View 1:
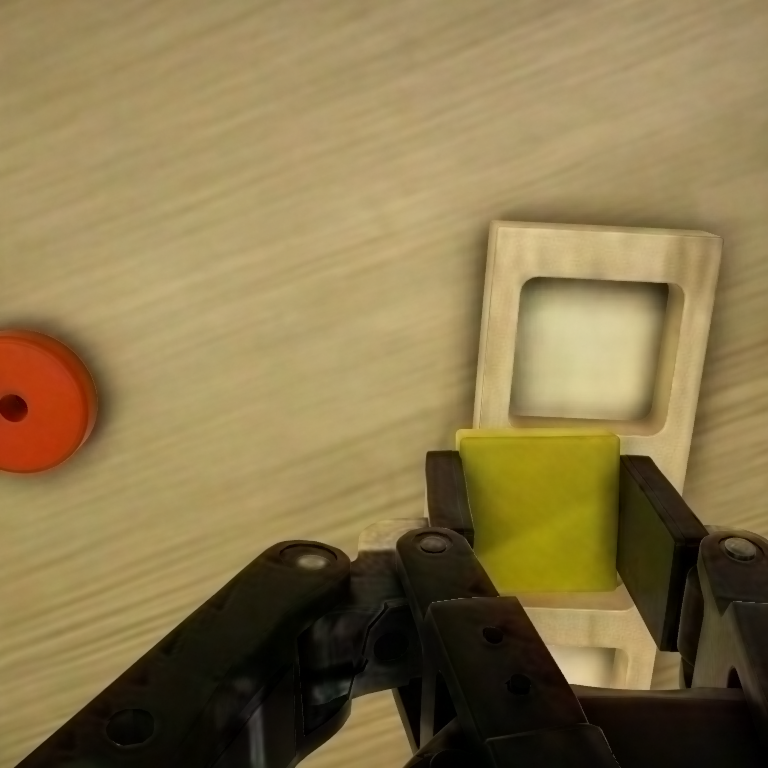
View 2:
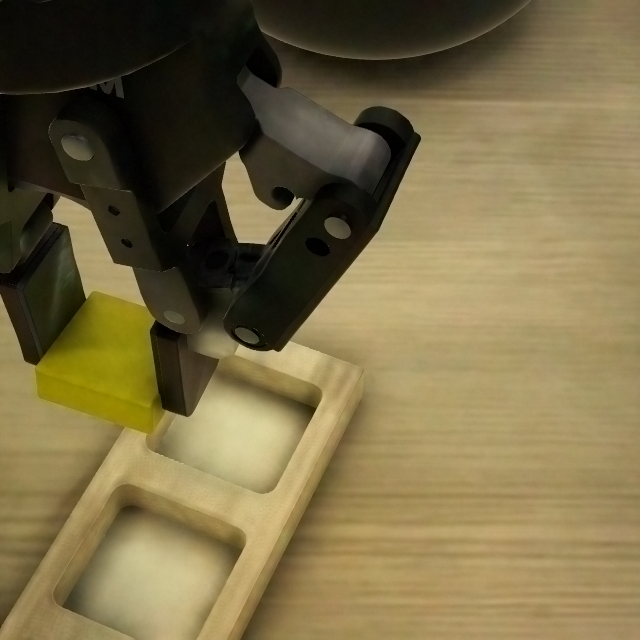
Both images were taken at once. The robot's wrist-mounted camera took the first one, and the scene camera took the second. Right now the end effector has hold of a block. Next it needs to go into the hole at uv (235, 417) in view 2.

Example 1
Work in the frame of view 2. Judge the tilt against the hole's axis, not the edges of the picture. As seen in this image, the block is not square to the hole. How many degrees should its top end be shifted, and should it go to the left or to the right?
5 degrees, to the left

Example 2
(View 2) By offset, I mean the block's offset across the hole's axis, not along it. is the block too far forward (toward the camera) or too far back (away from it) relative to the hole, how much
too far forward, 8 mm

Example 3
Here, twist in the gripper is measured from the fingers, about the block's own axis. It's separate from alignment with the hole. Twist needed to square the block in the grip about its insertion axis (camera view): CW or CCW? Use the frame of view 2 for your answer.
CW

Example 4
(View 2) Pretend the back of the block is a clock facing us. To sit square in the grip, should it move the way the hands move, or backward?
It should move the way the hands move, 2°.

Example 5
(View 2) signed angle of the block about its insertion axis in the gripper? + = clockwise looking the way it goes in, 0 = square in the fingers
-2°

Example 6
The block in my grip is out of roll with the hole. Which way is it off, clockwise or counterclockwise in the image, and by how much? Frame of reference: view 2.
Counterclockwise, by 3°.

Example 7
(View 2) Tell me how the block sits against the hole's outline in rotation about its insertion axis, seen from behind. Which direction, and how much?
Counterclockwise, 3 degrees

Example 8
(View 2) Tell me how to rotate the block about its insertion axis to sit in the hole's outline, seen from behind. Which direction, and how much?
Clockwise, 3 degrees

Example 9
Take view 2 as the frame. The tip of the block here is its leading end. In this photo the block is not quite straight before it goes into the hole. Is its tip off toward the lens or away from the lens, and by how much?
Toward the lens, 9°

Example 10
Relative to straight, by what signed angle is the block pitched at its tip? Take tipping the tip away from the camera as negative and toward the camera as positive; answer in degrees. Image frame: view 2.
+9°

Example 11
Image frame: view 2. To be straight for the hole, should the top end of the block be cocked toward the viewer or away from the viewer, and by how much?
Toward the viewer, 9°

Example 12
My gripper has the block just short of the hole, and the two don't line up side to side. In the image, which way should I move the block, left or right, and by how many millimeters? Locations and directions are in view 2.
Right, 29 mm

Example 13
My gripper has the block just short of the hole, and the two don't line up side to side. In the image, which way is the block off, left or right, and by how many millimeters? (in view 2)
Left, 29 mm

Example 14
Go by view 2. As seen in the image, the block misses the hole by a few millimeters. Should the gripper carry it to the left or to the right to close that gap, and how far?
To the right, 29 mm
